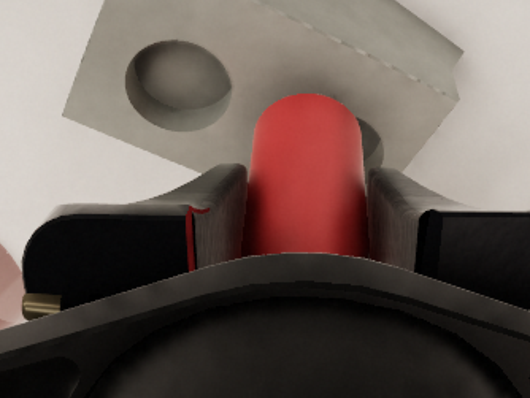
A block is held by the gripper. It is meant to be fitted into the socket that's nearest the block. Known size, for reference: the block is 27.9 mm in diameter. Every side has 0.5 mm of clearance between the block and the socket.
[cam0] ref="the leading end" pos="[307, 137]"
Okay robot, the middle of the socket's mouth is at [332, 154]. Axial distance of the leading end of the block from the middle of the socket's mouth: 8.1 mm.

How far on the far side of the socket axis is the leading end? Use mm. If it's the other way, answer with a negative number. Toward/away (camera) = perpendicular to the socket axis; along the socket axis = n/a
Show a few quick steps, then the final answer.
Leading end at [307, 137], socket at [332, 154]
Gap along the axis ≈ 8.1 mm
Pushed straight in, it lands at [308, 119]
Its miss has a component of 35.3 px towards the camera
Scale that way ≈ 2.92 px/mm
Offset = 35.3 / 2.92 = 12.1 mm
Answer: -12.1

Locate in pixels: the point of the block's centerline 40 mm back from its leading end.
[305, 246]

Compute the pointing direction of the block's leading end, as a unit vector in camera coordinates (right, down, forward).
[-0.03, -0.66, 0.75]

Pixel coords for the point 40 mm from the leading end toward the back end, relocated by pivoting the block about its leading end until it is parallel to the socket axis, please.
[302, 247]
